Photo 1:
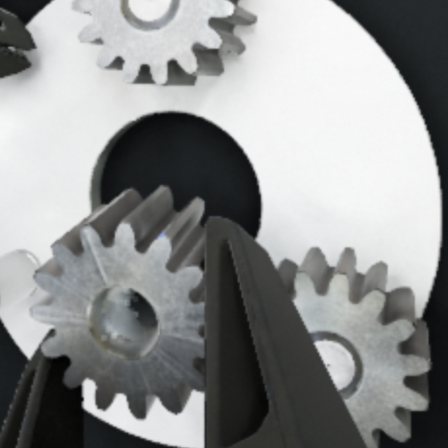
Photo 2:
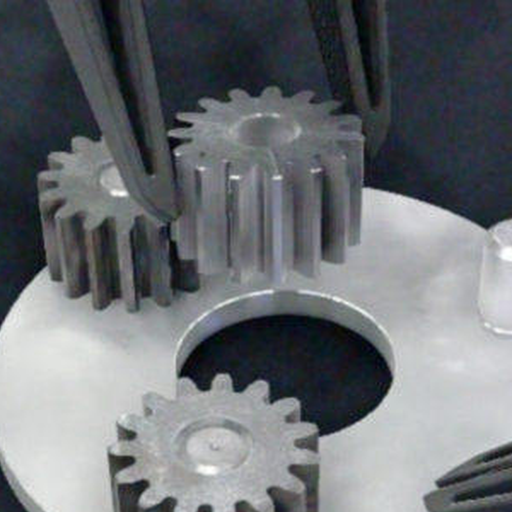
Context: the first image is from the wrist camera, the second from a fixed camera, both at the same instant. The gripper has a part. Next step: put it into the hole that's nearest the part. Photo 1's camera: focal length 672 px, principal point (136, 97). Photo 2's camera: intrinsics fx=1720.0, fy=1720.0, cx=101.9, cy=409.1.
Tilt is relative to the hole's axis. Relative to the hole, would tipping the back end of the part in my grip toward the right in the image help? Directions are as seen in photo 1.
No
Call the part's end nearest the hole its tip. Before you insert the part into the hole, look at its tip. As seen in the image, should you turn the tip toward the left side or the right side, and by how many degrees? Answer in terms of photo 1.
The right side, 2 degrees
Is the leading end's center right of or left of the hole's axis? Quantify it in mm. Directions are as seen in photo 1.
Right, 6.6 mm
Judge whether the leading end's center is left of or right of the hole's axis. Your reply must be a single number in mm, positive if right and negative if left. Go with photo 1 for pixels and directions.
6.6
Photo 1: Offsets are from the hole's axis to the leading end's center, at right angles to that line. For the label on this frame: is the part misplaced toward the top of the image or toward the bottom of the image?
Bottom
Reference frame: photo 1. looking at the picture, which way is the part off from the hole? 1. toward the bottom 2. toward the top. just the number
1
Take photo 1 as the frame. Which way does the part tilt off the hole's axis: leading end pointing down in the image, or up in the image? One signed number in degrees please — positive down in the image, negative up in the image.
-8
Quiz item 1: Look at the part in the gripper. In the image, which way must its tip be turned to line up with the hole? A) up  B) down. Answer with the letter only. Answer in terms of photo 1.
B
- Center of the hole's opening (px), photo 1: (171, 201)
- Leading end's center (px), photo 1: (161, 271)
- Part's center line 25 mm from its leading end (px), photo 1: (124, 320)
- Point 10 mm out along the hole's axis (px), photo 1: (158, 207)
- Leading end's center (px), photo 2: (266, 235)
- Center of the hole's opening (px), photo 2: (284, 362)
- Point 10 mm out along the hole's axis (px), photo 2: (284, 329)
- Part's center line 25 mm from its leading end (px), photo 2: (264, 135)
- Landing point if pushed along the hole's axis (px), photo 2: (267, 324)
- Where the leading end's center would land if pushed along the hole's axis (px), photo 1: (194, 246)
